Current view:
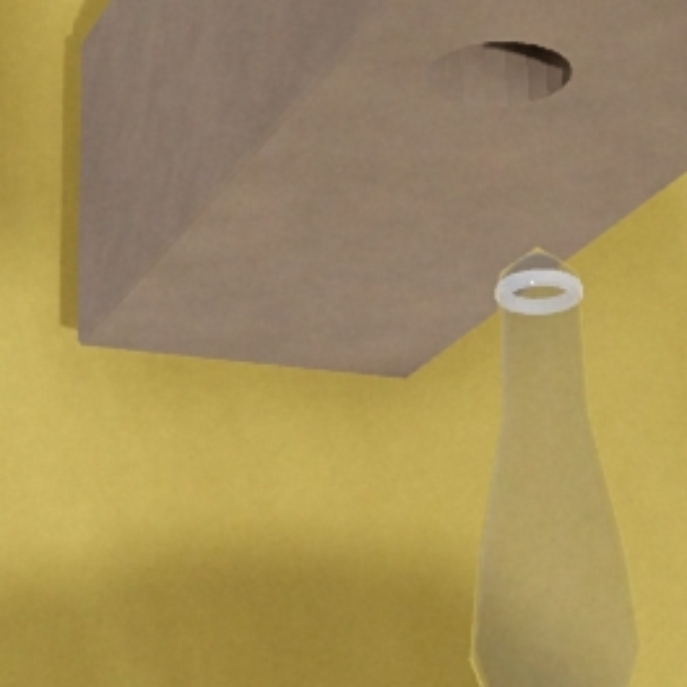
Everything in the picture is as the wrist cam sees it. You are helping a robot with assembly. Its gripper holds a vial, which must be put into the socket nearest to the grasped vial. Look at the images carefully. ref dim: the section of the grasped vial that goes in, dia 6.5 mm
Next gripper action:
Tilt the vial's back end 4° further from the camera, pivoting on its leading end. Move the vial 1.7 mm to the left and 3.6 mm nearer to the camera. Then push it straight in.

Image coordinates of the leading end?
x=537, y=246

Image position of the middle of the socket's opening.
x=498, y=75

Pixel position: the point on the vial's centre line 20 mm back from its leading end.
x=551, y=567

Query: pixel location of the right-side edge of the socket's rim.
x=572, y=71

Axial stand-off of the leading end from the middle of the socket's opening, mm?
9.7 mm

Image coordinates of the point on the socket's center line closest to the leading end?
x=506, y=225

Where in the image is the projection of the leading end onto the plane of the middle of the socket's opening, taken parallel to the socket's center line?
x=528, y=99
